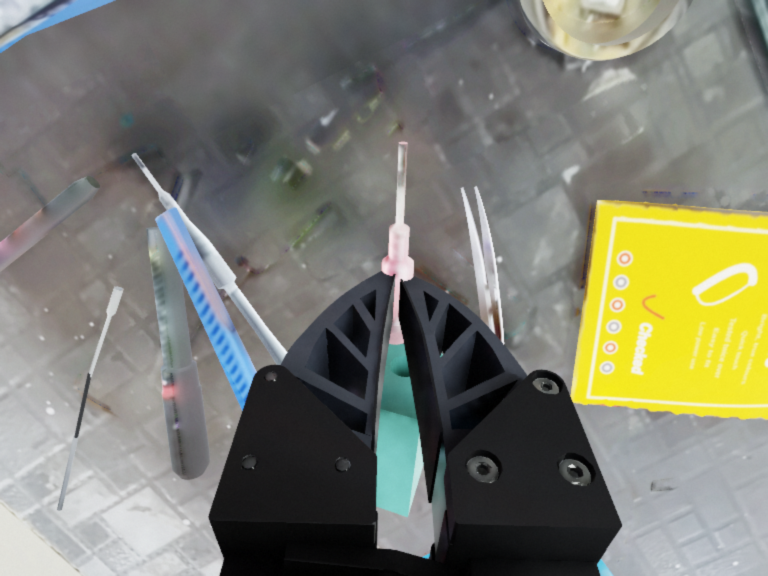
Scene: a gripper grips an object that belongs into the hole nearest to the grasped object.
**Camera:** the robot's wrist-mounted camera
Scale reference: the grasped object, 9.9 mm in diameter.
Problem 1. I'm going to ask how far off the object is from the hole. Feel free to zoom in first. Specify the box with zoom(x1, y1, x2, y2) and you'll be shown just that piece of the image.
zoom(270, 200, 480, 410)
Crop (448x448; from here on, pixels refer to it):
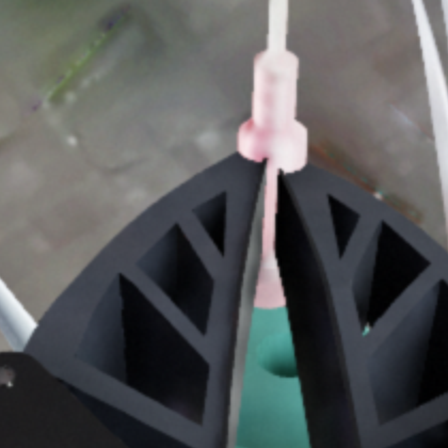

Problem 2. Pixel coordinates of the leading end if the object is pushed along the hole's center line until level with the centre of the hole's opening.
(260, 366)

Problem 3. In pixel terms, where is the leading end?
(266, 288)

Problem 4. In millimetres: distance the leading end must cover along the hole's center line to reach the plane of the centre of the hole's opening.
17.3 mm

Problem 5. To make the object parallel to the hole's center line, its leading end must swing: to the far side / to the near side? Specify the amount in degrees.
Far side, 1°

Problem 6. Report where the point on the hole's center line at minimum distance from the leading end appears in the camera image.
(294, 277)

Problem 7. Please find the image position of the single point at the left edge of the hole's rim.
(255, 351)

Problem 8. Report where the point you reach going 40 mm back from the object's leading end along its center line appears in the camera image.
(276, 62)

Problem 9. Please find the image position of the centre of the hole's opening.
(286, 354)

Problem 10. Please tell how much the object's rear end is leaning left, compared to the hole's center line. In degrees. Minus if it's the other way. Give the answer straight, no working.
1

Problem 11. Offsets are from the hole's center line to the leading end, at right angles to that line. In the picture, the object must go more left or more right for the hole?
More right

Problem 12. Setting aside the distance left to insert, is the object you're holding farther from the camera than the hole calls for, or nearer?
Nearer

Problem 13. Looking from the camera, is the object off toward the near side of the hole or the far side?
Near side
